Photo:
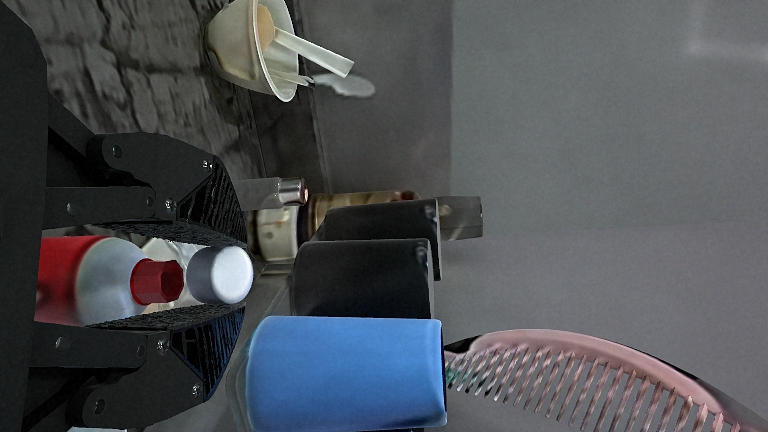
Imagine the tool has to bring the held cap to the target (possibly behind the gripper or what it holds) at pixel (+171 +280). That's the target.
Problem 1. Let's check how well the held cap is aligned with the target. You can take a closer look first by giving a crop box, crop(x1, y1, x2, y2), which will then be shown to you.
crop(130, 200, 270, 340)
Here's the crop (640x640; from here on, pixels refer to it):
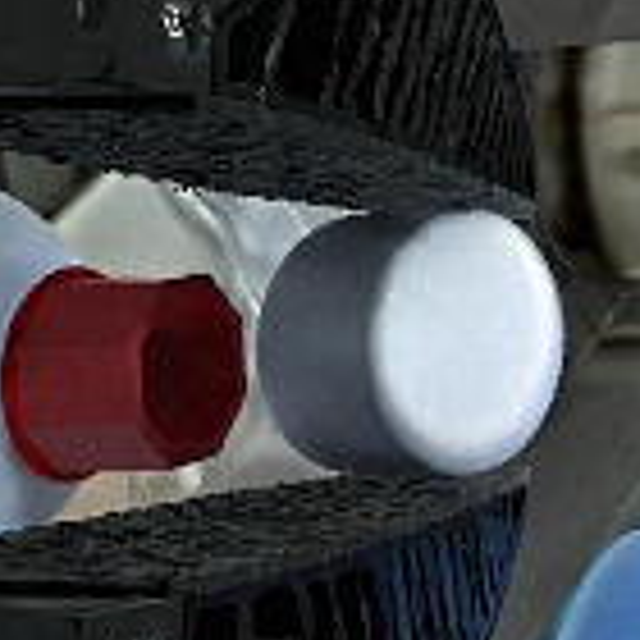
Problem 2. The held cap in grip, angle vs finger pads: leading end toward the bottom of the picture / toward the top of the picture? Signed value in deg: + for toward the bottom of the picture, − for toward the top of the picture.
1
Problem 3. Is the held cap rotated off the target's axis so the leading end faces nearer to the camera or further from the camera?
further
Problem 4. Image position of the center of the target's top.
(190, 369)
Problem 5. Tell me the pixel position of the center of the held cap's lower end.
(353, 343)
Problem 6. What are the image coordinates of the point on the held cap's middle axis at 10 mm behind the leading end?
(437, 341)
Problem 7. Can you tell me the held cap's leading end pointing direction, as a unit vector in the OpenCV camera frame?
[-0.90, 0.07, 0.43]
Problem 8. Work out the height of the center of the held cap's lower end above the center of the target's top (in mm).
15.8
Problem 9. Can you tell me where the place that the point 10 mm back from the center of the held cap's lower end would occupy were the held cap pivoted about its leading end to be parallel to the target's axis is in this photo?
(458, 339)
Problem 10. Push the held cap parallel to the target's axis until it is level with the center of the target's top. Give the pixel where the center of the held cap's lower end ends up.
(190, 350)
